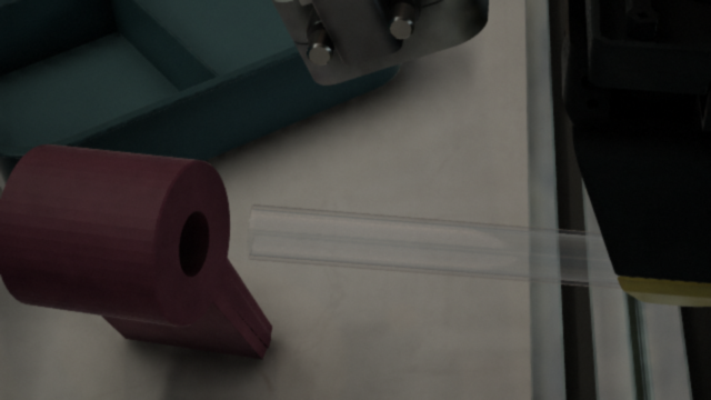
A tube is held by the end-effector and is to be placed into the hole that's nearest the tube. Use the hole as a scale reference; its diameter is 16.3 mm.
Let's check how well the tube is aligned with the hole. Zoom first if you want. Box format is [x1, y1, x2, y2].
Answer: [80, 30, 450, 400]
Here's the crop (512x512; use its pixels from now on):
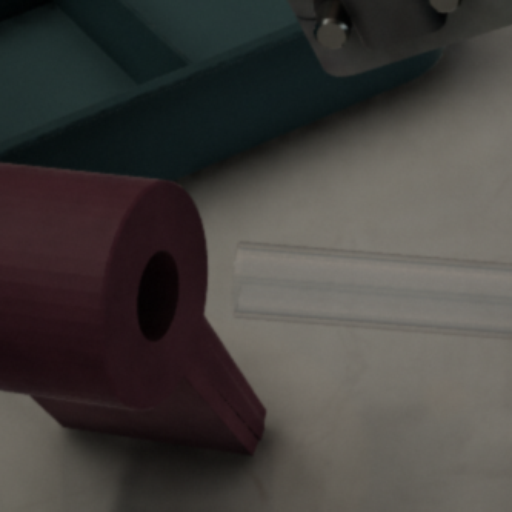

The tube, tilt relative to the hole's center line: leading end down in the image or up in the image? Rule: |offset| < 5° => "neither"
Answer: neither

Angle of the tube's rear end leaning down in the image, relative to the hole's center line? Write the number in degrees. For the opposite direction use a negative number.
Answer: -2

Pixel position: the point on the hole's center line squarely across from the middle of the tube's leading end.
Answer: (219, 303)

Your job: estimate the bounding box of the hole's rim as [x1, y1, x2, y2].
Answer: [137, 250, 178, 341]

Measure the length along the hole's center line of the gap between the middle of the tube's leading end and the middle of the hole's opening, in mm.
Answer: 12.0

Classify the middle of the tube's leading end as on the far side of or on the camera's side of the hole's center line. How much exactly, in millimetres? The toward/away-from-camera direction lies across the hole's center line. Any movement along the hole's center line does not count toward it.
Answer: 6.0 mm to the far side

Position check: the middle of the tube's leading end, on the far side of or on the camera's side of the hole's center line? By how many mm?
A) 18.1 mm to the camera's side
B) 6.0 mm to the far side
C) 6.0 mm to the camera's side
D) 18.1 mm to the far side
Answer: B

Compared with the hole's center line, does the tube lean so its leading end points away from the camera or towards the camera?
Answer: towards

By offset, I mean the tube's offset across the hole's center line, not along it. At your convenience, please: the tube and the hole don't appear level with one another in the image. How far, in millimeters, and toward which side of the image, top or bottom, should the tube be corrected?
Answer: Toward the bottom, 4.6 mm

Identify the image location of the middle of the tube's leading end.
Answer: (236, 279)

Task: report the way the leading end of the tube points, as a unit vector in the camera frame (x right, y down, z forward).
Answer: [-1.00, -0.08, 0.06]

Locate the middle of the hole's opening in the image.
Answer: (158, 296)

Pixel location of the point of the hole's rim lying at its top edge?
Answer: (164, 250)

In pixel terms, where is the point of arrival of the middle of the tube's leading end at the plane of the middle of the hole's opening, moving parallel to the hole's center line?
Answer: (176, 272)
